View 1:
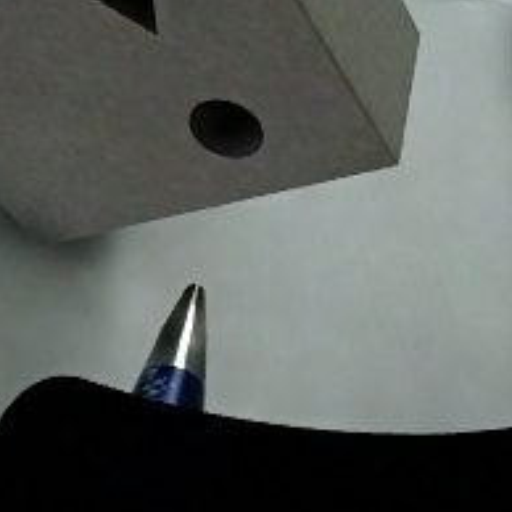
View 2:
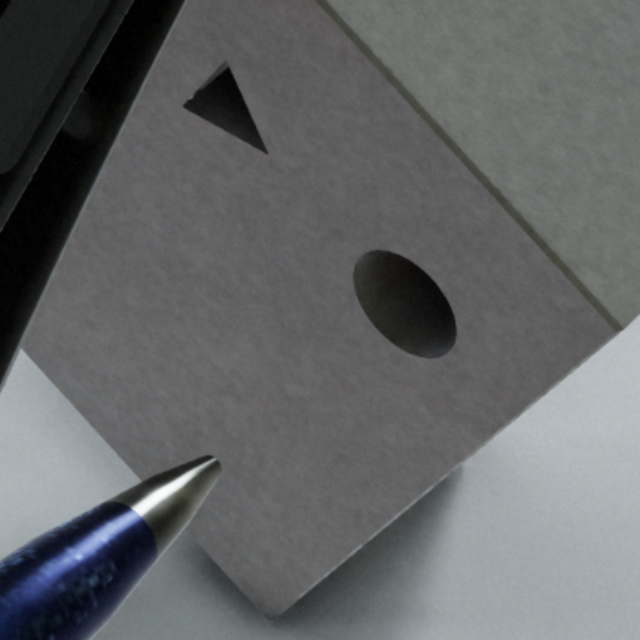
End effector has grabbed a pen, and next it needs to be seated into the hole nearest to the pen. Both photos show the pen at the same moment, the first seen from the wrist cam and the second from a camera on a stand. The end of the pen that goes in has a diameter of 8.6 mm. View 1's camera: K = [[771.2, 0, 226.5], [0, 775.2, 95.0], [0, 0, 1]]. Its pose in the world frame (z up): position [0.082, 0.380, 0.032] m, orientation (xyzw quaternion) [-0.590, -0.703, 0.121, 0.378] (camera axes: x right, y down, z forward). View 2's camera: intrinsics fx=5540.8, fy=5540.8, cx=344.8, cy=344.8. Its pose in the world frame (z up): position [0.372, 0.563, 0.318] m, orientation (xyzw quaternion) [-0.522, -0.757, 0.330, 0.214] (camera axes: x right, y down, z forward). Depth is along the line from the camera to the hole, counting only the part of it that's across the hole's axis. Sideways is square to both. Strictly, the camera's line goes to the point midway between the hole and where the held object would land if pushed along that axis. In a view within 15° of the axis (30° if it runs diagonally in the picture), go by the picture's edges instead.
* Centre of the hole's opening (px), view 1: (225, 129)
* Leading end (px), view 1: (195, 290)
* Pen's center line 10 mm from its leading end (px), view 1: (179, 356)
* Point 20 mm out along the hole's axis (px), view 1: (187, 221)
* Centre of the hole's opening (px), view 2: (404, 304)
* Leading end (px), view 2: (211, 466)
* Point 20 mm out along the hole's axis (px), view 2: (279, 418)
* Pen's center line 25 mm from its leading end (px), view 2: (54, 593)
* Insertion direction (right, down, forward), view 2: [0.61, -0.56, 0.56]
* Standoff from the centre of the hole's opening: 34.3 mm
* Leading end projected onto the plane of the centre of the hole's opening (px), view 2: (431, 266)
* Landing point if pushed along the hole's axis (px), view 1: (261, 113)

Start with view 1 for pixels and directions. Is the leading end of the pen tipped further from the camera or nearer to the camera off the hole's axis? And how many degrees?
Further, 9 degrees

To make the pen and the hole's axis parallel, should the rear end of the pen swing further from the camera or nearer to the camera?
Further

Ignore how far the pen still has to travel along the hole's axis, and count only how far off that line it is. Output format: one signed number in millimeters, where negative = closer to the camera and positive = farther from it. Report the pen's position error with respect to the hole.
-6.4

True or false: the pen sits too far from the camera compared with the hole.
False

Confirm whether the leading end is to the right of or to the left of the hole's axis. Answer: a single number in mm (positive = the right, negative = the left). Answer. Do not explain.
4.4

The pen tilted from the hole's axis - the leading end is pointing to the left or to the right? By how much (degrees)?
Left, 5 degrees

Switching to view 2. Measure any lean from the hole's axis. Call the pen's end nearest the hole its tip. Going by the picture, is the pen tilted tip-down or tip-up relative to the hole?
tip-down
